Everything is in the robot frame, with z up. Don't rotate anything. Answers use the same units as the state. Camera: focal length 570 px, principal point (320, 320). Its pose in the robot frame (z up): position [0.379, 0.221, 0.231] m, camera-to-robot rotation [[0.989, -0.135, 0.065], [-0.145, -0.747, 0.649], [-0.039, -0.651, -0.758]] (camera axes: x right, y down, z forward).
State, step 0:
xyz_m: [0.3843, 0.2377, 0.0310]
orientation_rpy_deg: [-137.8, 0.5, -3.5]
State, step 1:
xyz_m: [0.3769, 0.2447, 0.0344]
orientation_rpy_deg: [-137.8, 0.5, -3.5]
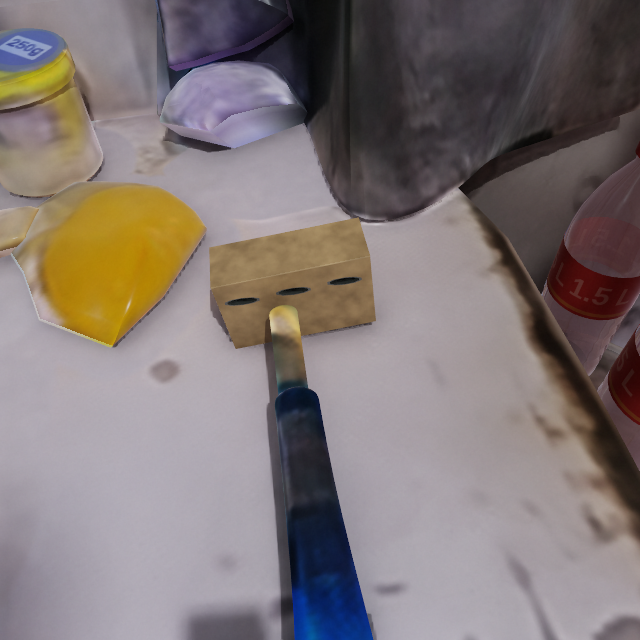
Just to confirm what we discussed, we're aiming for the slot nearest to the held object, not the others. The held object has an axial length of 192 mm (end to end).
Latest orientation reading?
[-137.8, 0.5, -3.5]

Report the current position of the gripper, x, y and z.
[0.3769, 0.2447, 0.0344]

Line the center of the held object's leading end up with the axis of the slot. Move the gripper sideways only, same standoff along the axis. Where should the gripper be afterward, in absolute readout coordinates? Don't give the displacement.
[0.3830, 0.2447, 0.0365]
